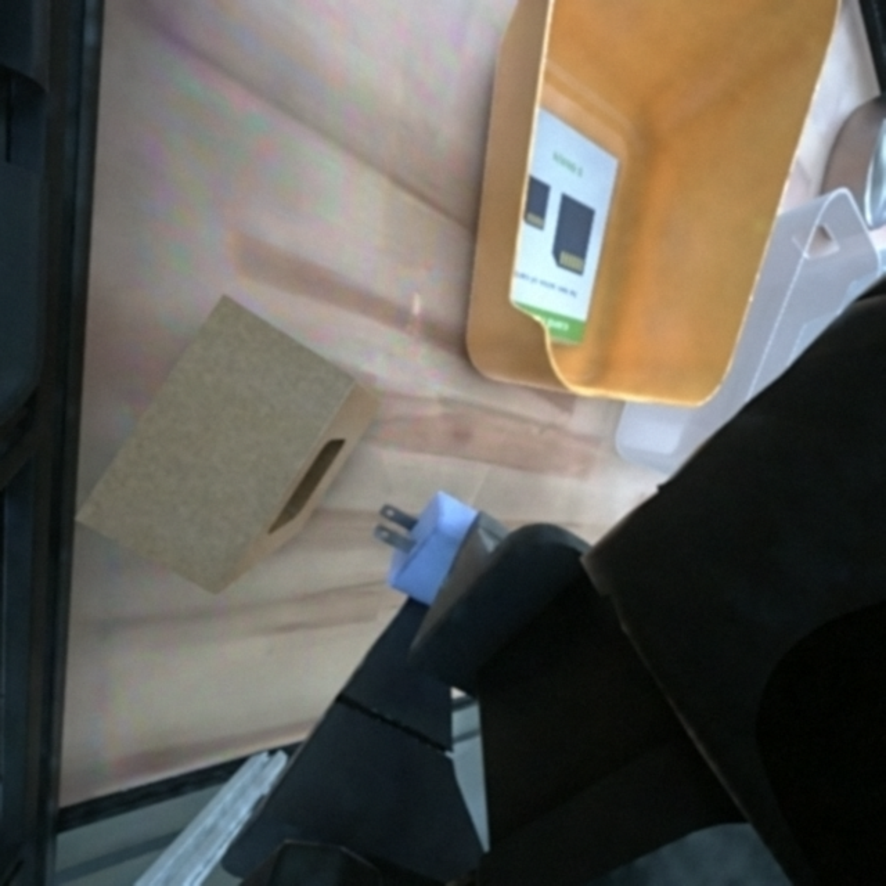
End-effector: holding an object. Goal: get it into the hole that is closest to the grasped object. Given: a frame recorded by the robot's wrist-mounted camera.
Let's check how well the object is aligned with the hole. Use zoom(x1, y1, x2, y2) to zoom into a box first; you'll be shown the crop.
zoom(160, 310, 480, 630)
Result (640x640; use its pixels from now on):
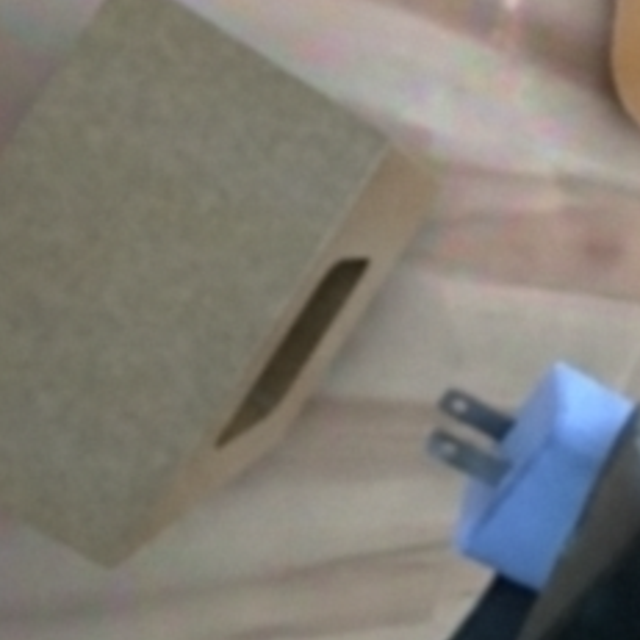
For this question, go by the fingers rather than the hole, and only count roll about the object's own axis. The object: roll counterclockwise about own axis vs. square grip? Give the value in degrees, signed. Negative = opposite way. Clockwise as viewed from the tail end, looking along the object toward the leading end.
0
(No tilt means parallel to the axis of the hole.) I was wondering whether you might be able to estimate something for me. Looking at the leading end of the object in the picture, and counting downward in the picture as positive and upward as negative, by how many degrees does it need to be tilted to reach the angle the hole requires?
-3°
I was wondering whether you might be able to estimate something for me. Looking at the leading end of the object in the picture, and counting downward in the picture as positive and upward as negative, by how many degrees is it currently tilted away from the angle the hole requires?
+3°
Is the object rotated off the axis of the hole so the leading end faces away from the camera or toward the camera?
Toward
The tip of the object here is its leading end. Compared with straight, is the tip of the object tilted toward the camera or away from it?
The tip is tilted 8° toward the camera.
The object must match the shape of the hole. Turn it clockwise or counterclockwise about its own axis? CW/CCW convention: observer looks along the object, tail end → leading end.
Clockwise
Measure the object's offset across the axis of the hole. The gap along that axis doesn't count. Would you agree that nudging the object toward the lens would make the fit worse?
Yes
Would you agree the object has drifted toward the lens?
Yes
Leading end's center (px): (436, 415)
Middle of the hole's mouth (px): (300, 345)
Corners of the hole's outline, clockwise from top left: (334, 258), (375, 256), (274, 413), (204, 458)
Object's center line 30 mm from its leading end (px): (564, 482)
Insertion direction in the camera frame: [-0.84, -0.54, -0.08]
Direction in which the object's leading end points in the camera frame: [-0.82, -0.52, -0.23]
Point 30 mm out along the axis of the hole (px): (434, 424)
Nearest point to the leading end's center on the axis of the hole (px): (431, 423)
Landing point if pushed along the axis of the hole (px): (303, 335)
